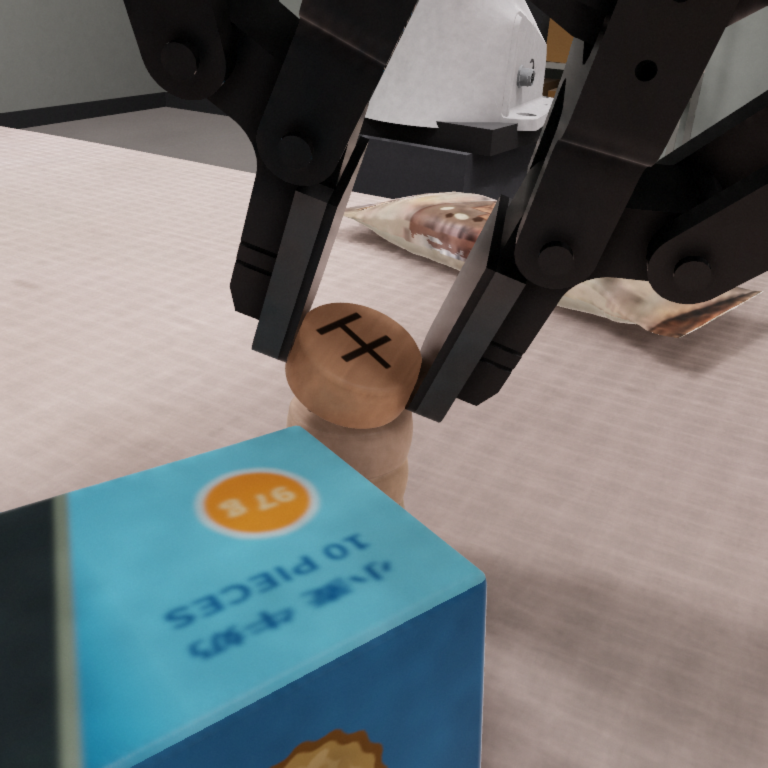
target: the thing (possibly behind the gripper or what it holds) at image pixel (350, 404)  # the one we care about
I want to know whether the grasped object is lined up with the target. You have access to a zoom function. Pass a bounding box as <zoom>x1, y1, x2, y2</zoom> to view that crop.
<zoom>220, 270, 450, 500</zoom>
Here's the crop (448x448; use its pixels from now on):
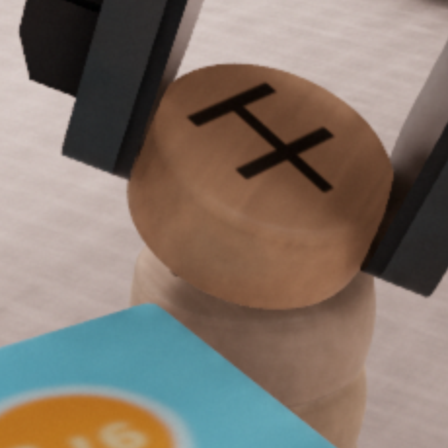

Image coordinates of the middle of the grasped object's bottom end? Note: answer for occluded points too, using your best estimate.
[244, 220]

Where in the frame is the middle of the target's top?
[254, 261]

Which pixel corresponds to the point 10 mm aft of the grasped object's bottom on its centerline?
[275, 147]

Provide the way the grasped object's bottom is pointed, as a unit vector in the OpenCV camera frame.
[-0.33, 0.69, 0.65]

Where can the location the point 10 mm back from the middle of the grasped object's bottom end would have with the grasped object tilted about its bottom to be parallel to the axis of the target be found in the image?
[248, 127]

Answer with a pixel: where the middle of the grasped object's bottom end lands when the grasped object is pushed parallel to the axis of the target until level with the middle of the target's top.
[242, 270]

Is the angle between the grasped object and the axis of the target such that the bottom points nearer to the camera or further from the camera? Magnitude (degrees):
further, 17°

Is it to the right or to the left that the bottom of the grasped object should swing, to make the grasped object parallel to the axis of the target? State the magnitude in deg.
right, 16°

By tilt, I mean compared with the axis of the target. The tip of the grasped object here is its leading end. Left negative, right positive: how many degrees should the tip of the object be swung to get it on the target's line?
16°

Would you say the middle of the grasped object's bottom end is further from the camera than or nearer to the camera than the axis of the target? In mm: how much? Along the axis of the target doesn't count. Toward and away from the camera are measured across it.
nearer, 2.0 mm
